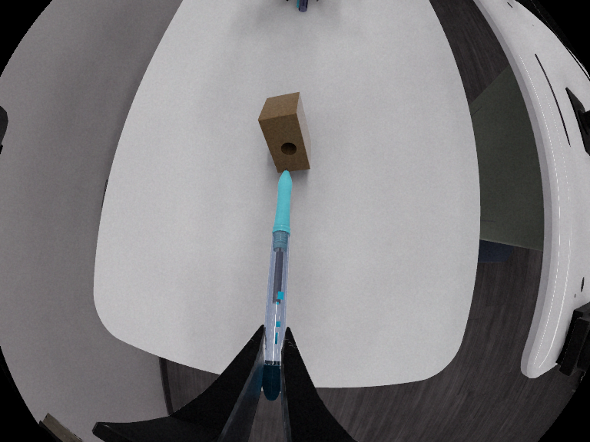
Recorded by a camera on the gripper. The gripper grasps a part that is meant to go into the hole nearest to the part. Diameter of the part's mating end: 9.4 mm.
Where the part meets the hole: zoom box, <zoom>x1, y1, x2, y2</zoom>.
<zoom>240, 100, 340, 200</zoom>
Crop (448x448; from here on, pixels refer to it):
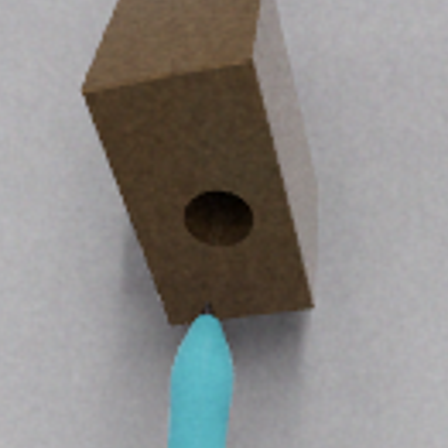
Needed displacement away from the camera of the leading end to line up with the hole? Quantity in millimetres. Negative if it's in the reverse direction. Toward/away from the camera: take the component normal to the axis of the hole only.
-9.7
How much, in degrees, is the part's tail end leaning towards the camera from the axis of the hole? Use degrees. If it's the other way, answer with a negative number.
-1
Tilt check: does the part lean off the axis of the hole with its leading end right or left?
Left
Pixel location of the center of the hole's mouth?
(218, 219)
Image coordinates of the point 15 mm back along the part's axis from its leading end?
(202, 370)
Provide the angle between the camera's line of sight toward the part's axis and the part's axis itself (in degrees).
43
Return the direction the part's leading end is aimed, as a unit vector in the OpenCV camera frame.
[0.03, -0.83, 0.55]
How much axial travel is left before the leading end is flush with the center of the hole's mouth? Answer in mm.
9.5 mm
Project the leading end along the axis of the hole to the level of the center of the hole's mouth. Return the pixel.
(214, 265)
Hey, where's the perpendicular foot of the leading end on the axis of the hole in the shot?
(213, 255)
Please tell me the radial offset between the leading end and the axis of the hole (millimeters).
9.7
